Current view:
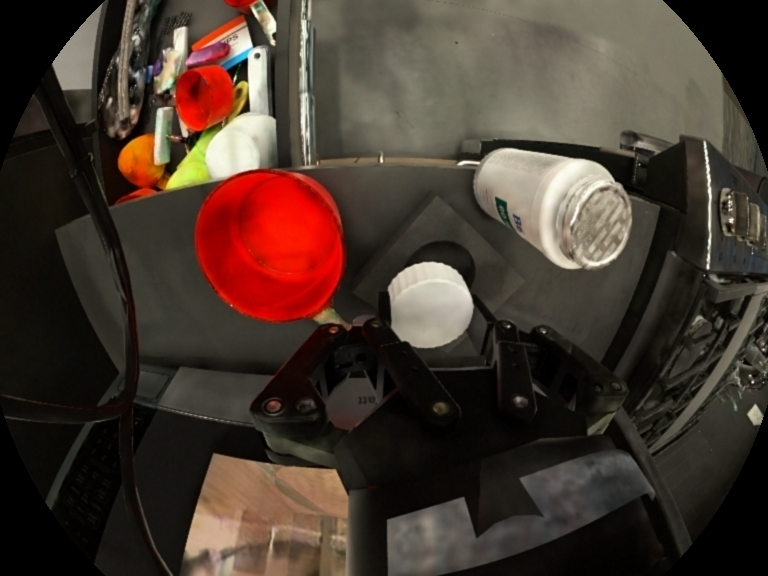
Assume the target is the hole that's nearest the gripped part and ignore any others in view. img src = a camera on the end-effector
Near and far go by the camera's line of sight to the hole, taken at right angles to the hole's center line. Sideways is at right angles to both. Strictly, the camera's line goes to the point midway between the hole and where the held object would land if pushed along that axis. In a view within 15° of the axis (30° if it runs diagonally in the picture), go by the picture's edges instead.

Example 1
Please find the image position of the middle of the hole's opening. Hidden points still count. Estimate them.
[439, 276]

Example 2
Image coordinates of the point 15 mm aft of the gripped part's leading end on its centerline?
[430, 313]

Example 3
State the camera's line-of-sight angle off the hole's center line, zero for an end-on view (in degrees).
31°

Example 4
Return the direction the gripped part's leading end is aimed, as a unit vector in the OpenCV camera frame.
[-0.03, -0.54, 0.84]

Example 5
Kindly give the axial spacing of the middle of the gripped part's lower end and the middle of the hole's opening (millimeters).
21.7 mm

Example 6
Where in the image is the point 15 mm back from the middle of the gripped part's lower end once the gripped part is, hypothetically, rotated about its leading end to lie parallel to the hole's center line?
[431, 312]

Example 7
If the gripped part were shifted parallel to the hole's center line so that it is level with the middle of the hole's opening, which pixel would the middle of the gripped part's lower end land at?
[421, 281]

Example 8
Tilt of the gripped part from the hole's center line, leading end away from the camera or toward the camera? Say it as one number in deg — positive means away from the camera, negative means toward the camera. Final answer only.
-2

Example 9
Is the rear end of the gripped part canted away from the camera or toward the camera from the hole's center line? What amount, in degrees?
Away, 2°

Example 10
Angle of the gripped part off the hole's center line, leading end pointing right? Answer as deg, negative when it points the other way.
2

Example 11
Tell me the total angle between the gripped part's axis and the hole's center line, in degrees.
3°
